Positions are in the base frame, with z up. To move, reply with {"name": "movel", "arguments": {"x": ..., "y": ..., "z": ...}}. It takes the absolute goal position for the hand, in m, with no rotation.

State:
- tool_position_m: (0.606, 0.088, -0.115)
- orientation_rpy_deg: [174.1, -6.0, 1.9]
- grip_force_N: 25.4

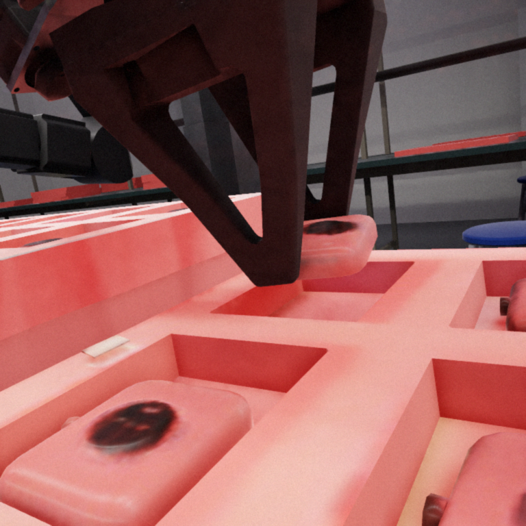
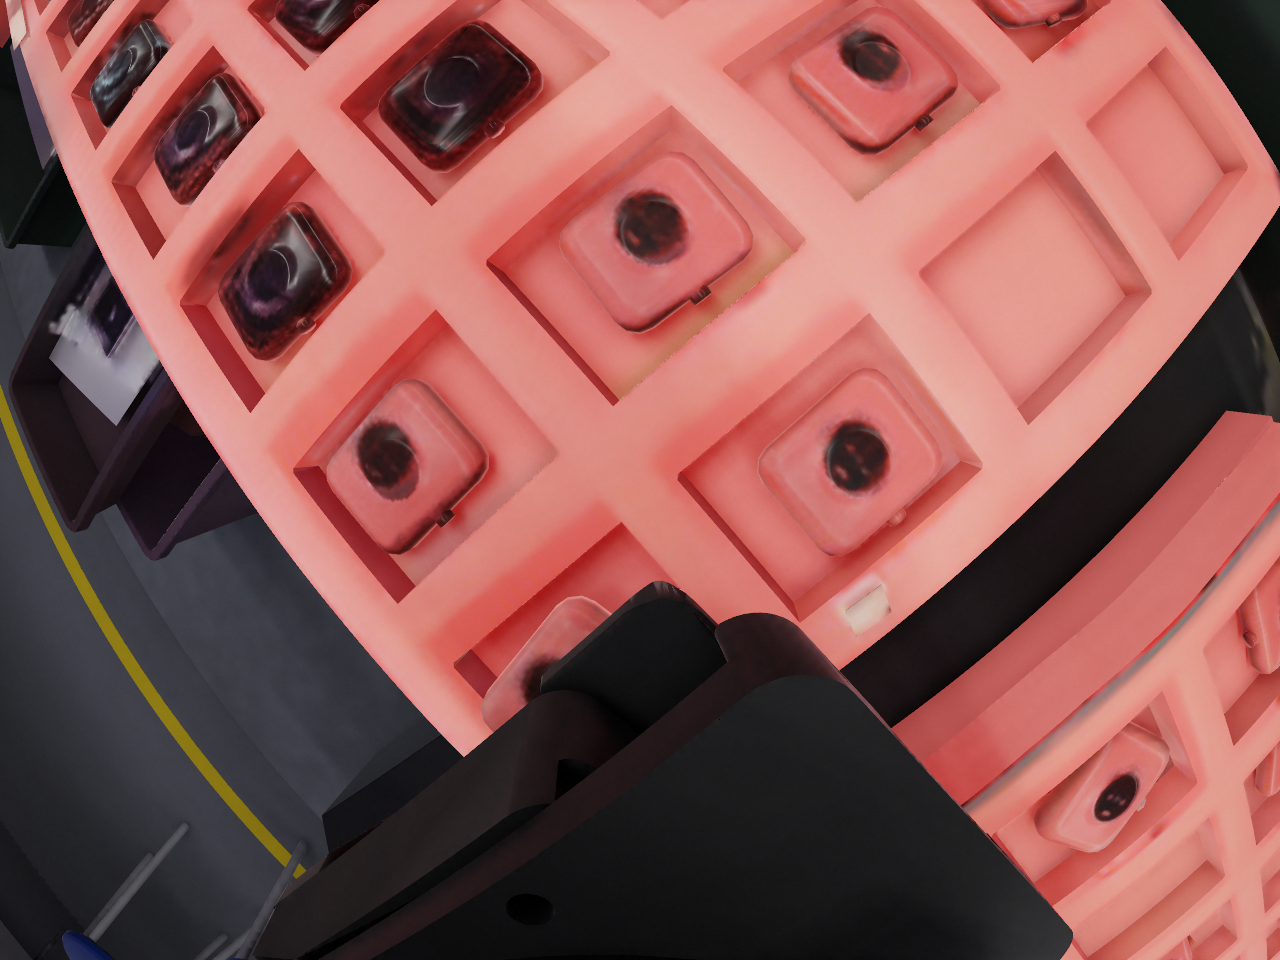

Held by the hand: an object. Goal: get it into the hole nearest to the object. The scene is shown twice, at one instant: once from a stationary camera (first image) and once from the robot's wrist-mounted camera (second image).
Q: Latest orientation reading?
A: [174.1, -6.0, 1.9]
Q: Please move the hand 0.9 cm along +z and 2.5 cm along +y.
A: {"name": "movel", "arguments": {"x": 0.606, "y": 0.113, "z": -0.106}}
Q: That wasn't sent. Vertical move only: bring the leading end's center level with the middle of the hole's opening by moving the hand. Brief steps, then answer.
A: Now at (0.606, 0.088, -0.115)
Move by (0.000, 0.000, -0.009)
x: 0.606 + 0.000 = 0.606
y: 0.088 + 0.000 = 0.088
z: -0.115 - 0.009 = -0.124
Final answer: {"name": "movel", "arguments": {"x": 0.606, "y": 0.088, "z": -0.124}}
